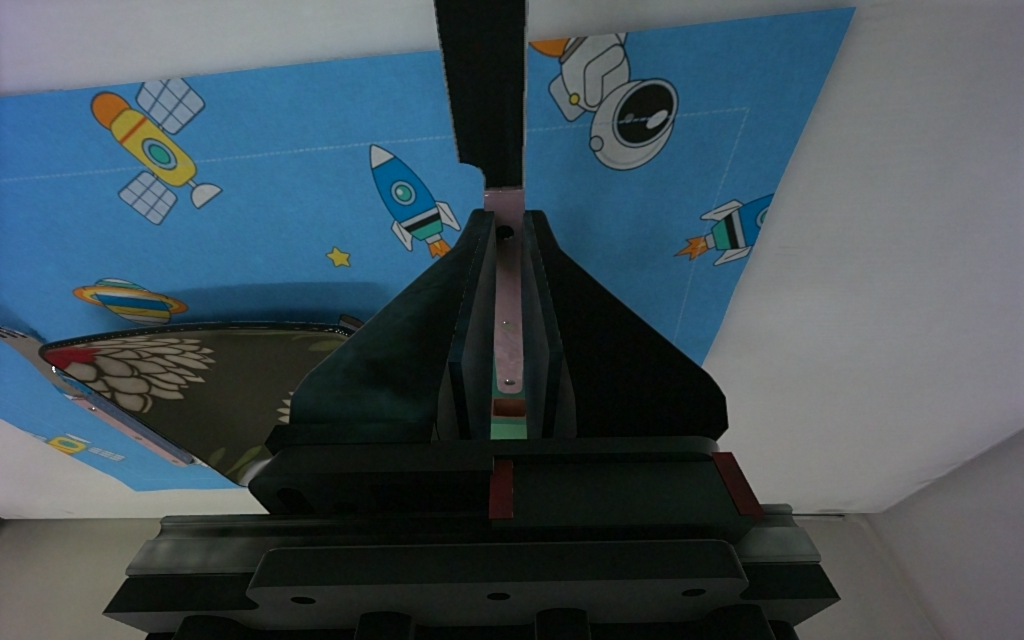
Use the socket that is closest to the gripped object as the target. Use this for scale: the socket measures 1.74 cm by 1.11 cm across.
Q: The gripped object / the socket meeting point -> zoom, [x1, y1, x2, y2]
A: [450, 330, 570, 450]
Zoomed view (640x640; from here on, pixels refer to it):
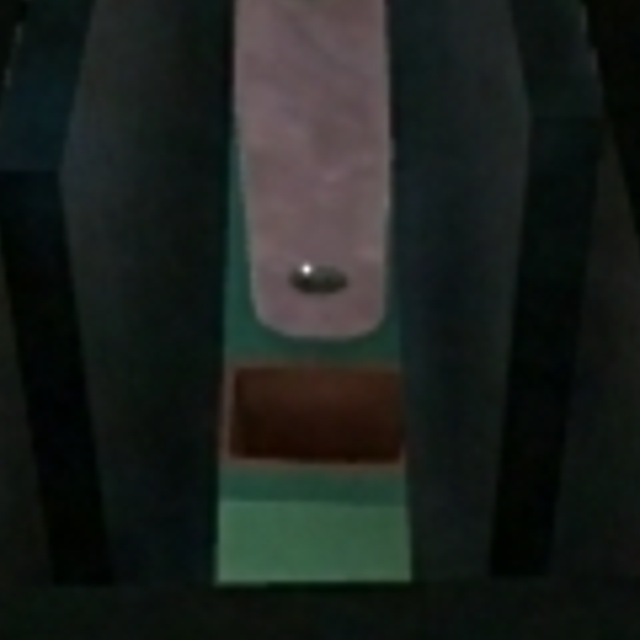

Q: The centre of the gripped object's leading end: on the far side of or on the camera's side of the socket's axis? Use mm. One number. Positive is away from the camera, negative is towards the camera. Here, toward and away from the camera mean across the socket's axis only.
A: 5.2

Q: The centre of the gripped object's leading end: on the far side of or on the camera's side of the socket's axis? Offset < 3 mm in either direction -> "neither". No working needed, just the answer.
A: far side

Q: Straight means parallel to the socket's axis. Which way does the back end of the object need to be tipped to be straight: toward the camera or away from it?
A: The back end needs to be tipped away from the camera.

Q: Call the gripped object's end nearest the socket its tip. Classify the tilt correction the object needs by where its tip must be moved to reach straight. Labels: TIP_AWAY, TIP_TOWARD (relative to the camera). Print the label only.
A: TIP_TOWARD

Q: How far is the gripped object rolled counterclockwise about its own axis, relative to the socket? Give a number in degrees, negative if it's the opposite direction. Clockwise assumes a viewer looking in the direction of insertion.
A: 1

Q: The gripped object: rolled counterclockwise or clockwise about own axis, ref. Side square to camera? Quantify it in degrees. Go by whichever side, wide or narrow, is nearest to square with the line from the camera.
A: 4 degrees clockwise

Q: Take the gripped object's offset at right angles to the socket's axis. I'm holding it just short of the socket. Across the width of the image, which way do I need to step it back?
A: To the left.

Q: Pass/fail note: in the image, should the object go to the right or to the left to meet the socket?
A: To the left
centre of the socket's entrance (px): [317, 414]
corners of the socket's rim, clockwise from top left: [236, 365], [404, 370], [402, 465], [226, 459]
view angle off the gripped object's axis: 28 degrees
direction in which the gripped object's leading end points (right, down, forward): [0.01, 0.63, 0.78]
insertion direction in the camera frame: [0.02, 0.73, 0.68]
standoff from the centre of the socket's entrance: 9.9 mm
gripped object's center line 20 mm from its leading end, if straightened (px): [316, 181]
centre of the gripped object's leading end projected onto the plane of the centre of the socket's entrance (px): [324, 370]
